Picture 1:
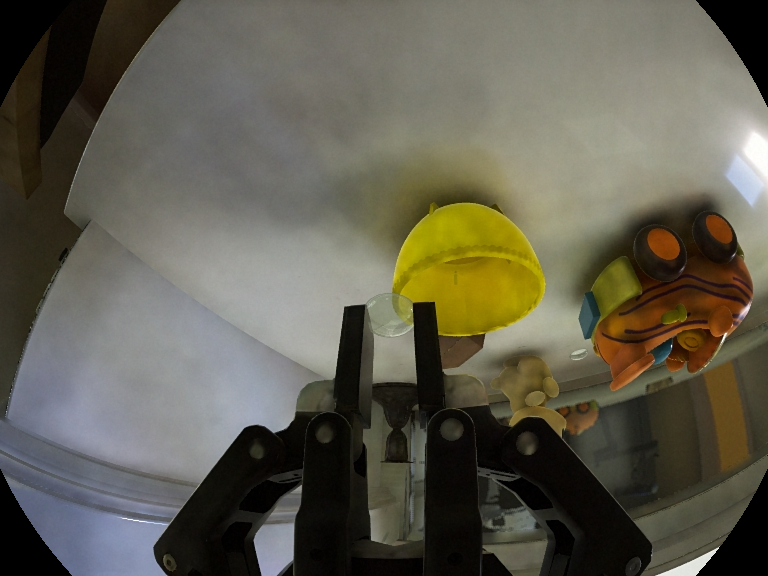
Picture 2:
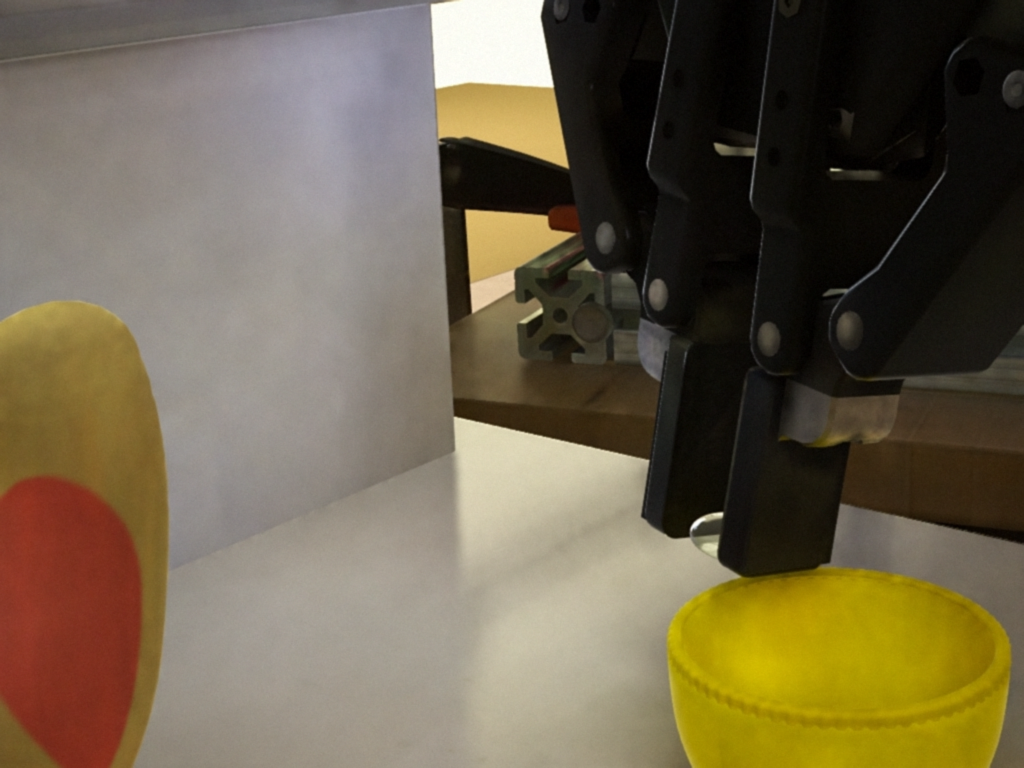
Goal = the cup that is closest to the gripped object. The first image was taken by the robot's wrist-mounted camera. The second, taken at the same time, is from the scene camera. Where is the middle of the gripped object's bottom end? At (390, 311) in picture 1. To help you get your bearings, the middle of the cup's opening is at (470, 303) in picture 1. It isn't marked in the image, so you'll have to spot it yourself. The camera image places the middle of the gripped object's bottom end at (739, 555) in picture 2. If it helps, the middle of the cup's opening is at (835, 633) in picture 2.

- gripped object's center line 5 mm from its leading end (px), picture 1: (389, 321)
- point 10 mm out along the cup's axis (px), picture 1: (473, 328)
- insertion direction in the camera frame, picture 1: [0.05, -0.83, 0.56]
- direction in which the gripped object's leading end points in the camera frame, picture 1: [0.03, -0.64, 0.77]
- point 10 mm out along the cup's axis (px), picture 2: (836, 579)
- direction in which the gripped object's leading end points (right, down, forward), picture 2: [-0.22, 0.96, 0.19]
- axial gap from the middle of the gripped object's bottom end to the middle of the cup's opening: 3.7 mm
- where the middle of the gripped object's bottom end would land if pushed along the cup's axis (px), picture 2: (739, 574)
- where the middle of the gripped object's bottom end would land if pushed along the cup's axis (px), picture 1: (390, 302)
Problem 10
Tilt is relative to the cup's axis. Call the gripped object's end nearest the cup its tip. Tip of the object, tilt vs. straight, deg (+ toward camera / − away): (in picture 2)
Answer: 8°
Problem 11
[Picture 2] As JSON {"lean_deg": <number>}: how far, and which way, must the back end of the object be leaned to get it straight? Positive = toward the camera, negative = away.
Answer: {"lean_deg": 8}
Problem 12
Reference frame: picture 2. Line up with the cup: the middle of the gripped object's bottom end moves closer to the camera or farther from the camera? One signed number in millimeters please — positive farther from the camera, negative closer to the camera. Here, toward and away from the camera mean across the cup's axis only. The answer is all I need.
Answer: -23.9
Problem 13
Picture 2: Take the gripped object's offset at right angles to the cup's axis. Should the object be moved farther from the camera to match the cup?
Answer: No
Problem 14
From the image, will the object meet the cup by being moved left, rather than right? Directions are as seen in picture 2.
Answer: No
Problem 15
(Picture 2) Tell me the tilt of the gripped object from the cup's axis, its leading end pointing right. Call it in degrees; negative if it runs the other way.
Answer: -14
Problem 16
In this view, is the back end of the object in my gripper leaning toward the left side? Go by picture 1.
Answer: No
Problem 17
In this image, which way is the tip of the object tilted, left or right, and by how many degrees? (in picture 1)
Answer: Left, 3 degrees
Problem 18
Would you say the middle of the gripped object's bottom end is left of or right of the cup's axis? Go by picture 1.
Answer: left
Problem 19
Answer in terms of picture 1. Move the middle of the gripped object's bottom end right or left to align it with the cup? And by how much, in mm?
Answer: 29.2 mm right
